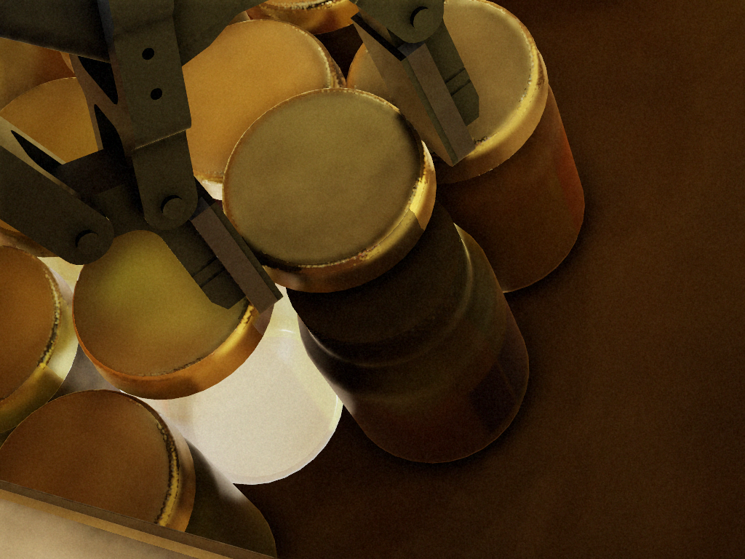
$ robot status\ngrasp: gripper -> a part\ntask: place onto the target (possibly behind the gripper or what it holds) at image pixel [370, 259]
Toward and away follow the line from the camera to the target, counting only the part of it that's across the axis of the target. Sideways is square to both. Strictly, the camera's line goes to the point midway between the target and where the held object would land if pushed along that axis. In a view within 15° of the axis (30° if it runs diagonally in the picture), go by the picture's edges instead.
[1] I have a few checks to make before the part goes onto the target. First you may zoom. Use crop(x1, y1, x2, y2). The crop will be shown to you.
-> crop(150, 80, 550, 480)
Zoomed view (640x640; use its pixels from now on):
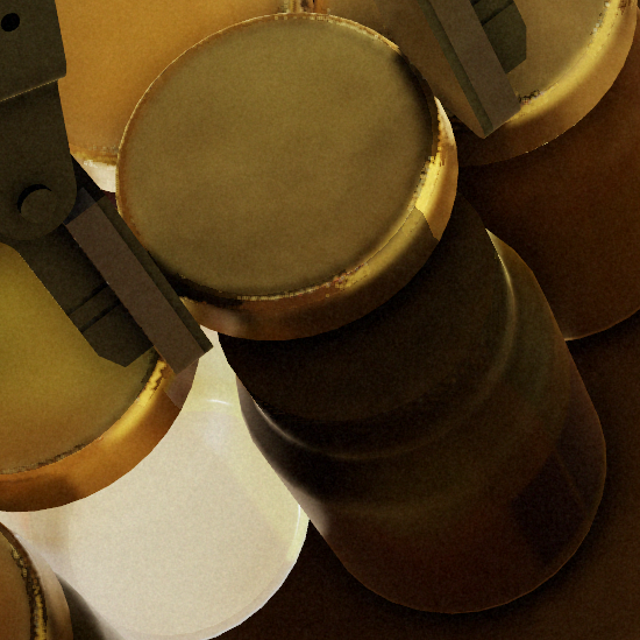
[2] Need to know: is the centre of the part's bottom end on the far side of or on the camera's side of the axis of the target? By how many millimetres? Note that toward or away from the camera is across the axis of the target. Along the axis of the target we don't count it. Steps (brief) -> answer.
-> Leading end at [291, 187], target at [353, 288]
Gap along the axis ≈ 5.5 mm
Pushed straight on, it lands at [302, 205]
Its miss has a component of 96.8 px away from the camera
Scale that way ≈ 5.57 px/mm
Offset = 96.8 / 5.57 = 17.4 mm
Answer: 17.4 mm to the far side
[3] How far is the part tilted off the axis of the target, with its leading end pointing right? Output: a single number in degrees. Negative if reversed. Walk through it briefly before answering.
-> Leading end at [291, 187]
10 mm back along its center line: [274, 155]
If it were straight, that would be at [271, 153]
The difference has a component of 1.5 px right
At about 6.83 px/mm, that's 1.5 / 6.83 = 0.2 mm
Its tail end leans asin(0.2 / 10) = 1° that way, so its leading end points left
Answer: -1
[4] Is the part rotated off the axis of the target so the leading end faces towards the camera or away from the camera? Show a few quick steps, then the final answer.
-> Leading end at [291, 187]
10 mm back along its center line: [274, 155]
If it were straight, that would be at [271, 153]
The difference has a component of 3.3 px towards the camera
At about 5.55 px/mm, that's 3.3 / 5.55 = 0.6 mm
Its tail end leans asin(0.6 / 10) = 3° that way, so its leading end points away from the camera
Answer: away
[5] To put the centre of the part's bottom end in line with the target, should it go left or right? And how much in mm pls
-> 0.4 mm right
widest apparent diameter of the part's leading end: 341 px
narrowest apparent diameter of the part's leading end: 289 px
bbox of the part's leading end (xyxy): [128, 40, 458, 342]
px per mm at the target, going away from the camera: 5.7
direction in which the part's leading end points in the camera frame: [0.22, 0.42, 0.88]
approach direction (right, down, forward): [0.27, 0.45, 0.85]
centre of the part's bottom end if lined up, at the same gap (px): [342, 270]
